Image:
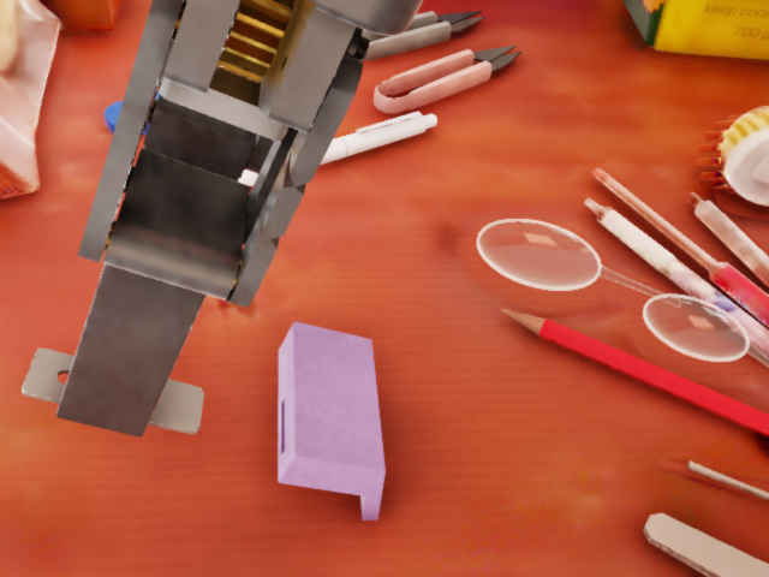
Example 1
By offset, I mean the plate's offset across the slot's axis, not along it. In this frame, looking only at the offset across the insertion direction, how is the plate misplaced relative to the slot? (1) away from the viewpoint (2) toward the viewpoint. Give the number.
2
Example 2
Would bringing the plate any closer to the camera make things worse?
Yes
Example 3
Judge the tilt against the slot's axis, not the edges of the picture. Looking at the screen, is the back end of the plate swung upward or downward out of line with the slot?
upward
